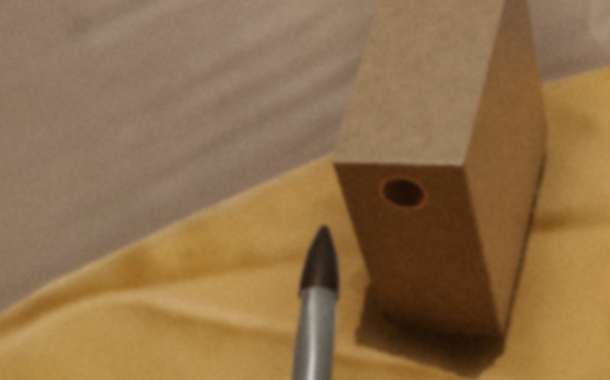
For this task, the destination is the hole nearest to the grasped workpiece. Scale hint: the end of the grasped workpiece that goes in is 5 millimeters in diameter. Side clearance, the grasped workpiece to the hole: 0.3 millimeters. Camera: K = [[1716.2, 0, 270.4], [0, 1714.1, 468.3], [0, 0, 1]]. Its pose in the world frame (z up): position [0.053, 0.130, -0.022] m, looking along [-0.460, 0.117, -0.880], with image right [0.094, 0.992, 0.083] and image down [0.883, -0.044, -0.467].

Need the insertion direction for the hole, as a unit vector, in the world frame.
[-0.94, 0.34, 0.00]

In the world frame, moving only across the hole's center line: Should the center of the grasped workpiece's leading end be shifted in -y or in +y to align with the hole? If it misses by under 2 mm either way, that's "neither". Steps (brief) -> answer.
Move right ≈ 8.6 mm, along [0.34, 0.94, -0.04]
Move away from the camera ≈ 1.0 mm, along [-0.01, -0.04, -1.00]
y: 8.6 × 0.94 + 1.0 × -0.04 = 8.0 mm
So: +y

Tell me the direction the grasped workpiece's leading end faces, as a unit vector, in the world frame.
[-0.98, 0.17, 0.08]

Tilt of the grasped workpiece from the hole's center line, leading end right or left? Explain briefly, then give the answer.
Leading end at [324, 228]
10 mm back along its center line: [318, 296]
If it were straight, that would be at [305, 290]
The difference has a component of 13.8 px right
At about 8.0 px/mm, that's 13.8 / 8.0 = 1.7 mm
Its tail end leans asin(1.7 / 10) = 10° that way, so its leading end points left
So: Left

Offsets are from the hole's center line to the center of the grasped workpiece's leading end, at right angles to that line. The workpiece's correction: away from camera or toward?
Away from the camera.

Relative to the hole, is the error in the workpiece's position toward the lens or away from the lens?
Toward the lens

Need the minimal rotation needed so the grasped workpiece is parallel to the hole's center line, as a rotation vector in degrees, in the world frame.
[-1, -4, -10]

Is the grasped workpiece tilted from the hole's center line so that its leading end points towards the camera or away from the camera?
Towards

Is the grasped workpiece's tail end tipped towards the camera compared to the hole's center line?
No

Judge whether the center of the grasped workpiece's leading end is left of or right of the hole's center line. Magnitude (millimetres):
Left, 8.6 mm

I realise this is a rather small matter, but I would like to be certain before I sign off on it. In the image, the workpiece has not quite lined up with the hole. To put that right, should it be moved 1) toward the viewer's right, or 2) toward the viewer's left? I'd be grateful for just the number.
1

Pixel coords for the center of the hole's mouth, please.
[403, 193]

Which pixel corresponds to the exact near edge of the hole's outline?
[407, 179]

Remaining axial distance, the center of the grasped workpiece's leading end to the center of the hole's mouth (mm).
9.6 mm

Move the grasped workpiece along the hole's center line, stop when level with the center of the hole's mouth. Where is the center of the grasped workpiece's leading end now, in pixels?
[341, 170]
